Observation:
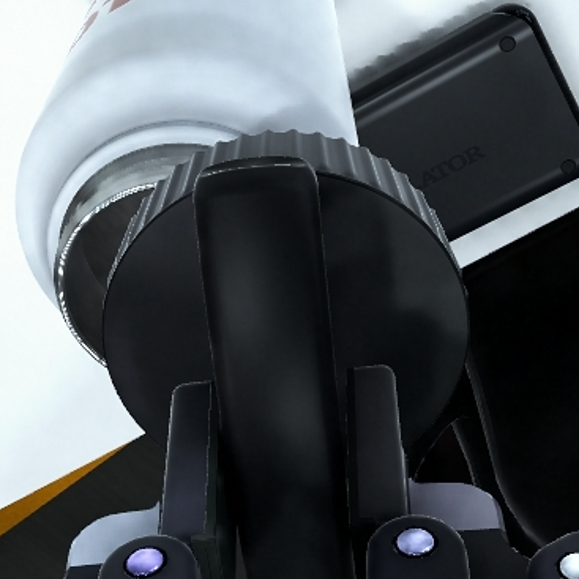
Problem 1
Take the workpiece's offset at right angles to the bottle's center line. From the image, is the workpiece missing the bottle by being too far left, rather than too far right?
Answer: No
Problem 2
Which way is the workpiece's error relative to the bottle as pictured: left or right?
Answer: Right
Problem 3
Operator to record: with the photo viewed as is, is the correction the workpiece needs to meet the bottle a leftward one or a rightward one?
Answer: Leftward
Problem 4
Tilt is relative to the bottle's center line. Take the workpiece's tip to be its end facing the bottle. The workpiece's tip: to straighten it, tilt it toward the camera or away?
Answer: Toward, by 4°.
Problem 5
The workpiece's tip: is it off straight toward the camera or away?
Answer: Away, by 4°.
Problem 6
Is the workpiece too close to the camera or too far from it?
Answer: Too close
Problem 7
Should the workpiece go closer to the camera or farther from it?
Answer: Farther
